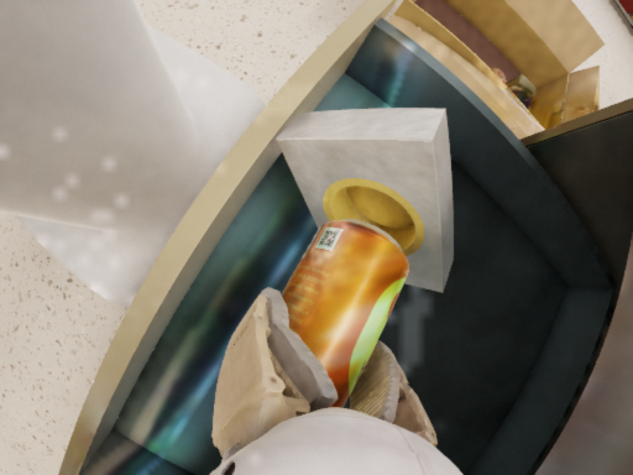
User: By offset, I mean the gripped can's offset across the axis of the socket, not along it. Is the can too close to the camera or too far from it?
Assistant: Too close
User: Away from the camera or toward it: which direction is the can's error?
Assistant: Toward the camera.
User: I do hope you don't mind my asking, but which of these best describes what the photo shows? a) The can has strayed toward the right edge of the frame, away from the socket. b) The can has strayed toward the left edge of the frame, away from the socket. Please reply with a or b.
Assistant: a
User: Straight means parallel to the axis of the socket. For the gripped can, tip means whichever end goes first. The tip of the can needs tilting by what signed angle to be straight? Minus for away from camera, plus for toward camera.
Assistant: -11°
